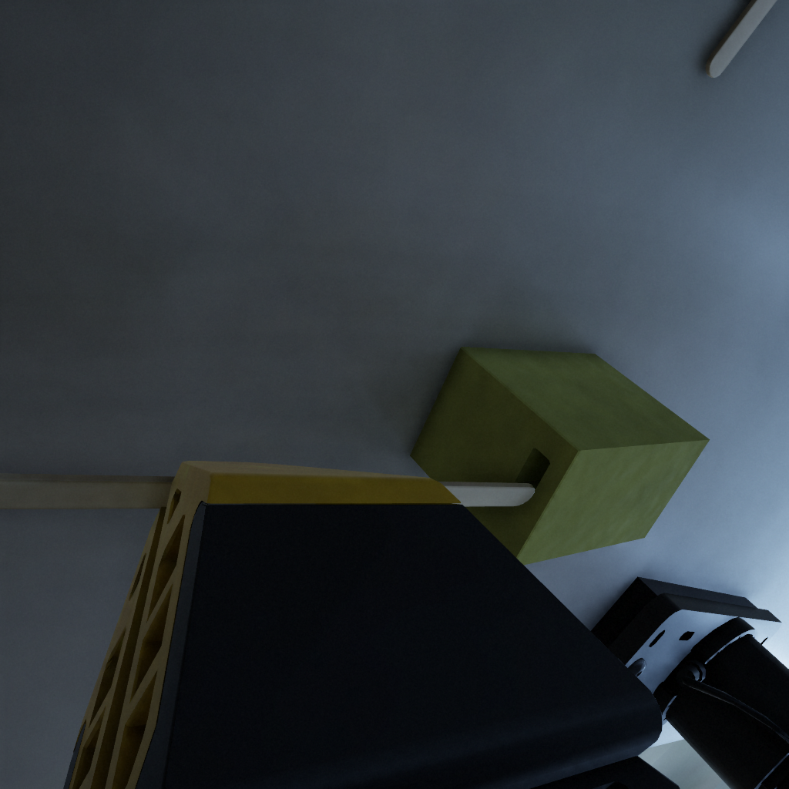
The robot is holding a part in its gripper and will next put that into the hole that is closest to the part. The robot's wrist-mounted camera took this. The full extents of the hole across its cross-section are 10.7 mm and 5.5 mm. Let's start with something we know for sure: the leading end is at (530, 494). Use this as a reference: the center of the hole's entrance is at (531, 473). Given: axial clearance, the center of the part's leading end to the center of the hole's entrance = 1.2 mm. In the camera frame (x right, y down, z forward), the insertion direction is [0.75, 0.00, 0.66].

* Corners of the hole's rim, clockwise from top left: (534, 446), (551, 461), (529, 500), (513, 484)
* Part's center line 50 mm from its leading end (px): (336, 493)
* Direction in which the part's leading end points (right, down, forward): [0.80, 0.08, 0.60]
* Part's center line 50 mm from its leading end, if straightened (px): (347, 519)
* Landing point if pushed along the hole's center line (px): (534, 494)
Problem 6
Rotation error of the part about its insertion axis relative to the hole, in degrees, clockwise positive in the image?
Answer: +10.3
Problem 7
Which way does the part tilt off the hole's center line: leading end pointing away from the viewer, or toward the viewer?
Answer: Toward
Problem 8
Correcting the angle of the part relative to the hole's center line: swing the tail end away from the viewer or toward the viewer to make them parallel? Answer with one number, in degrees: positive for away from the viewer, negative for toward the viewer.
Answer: -3.3
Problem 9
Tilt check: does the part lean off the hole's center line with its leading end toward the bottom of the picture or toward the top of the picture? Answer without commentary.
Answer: Down
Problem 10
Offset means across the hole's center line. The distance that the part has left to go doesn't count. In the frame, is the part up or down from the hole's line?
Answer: It's down from the line in the frame.
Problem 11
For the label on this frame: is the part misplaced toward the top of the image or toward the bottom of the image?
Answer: Bottom
